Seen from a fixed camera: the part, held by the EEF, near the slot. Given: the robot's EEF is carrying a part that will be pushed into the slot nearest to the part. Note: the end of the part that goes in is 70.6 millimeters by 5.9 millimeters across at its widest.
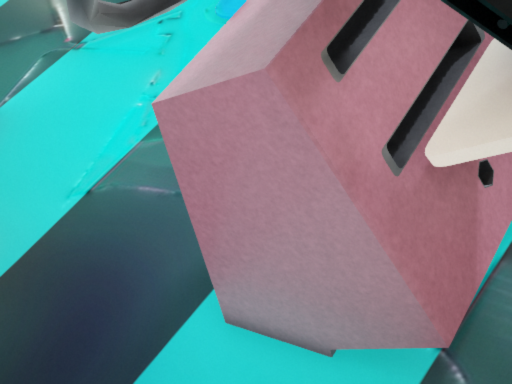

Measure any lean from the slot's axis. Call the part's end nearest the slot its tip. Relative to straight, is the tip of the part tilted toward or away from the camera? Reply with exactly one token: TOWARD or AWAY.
AWAY

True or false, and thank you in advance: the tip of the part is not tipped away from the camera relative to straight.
False

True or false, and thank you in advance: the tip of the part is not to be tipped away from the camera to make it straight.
True

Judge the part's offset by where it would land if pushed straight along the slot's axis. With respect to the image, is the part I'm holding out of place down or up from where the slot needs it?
down

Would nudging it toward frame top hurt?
No

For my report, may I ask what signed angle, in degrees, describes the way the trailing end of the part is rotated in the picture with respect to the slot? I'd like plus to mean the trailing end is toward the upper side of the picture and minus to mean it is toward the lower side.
+3°

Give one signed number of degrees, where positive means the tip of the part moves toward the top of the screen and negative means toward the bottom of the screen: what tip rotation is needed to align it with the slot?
3

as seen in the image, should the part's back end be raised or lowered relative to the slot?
it should be lowered.
